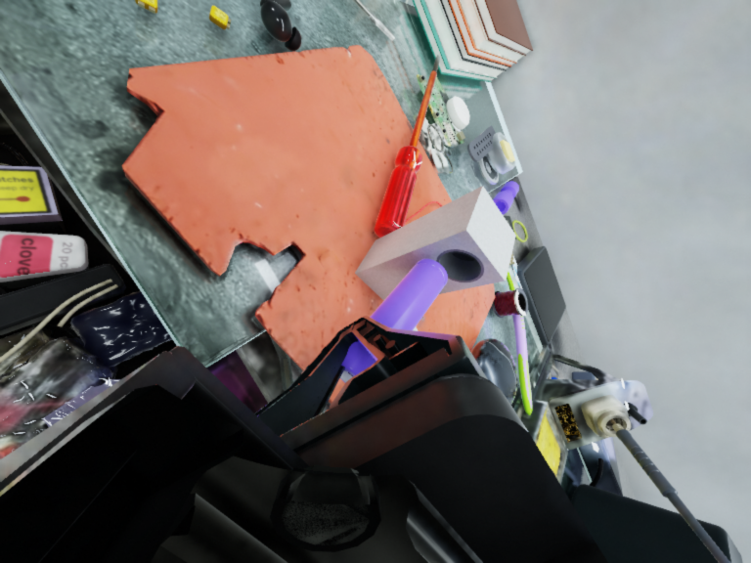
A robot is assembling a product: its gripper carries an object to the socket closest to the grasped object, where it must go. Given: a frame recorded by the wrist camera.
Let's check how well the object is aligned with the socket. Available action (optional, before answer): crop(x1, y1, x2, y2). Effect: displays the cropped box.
crop(350, 210, 500, 360)
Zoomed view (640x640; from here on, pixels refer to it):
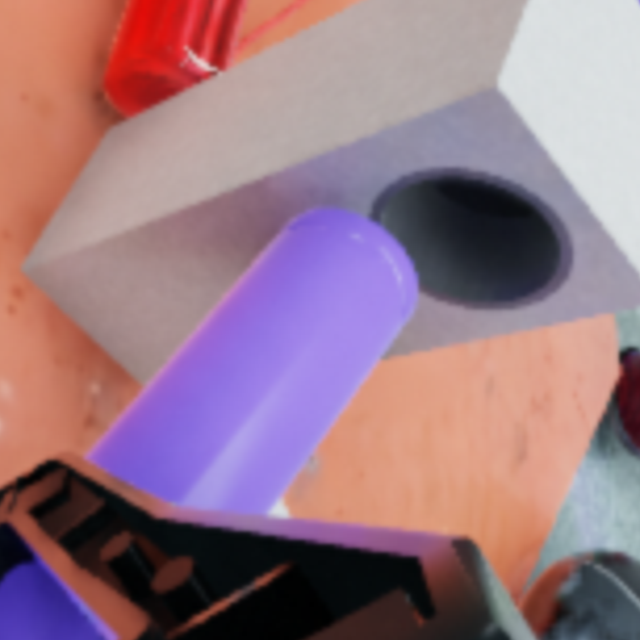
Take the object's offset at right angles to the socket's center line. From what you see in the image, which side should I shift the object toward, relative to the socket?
The right
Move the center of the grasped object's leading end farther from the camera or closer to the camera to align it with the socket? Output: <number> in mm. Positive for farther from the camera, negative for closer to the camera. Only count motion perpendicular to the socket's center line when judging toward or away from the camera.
-5.9
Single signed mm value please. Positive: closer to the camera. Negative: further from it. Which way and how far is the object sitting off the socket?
-5.9
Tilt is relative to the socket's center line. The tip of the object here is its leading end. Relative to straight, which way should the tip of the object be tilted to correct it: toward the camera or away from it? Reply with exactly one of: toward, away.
toward
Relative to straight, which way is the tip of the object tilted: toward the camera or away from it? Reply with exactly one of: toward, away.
away
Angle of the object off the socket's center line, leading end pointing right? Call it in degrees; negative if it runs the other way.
+11
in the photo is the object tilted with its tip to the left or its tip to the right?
right
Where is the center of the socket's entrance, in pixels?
(467, 242)
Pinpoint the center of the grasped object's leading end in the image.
(351, 266)
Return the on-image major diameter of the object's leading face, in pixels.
152
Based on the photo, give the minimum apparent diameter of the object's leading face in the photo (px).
103
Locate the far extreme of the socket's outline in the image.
(443, 294)
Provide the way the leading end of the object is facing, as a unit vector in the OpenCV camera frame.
[0.58, -0.60, 0.55]
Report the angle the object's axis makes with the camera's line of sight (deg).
47
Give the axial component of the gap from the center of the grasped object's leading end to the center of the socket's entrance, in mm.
4.3
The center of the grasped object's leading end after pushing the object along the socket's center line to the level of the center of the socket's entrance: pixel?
(362, 240)
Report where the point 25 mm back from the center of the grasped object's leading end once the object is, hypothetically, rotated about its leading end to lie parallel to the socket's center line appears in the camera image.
(279, 433)
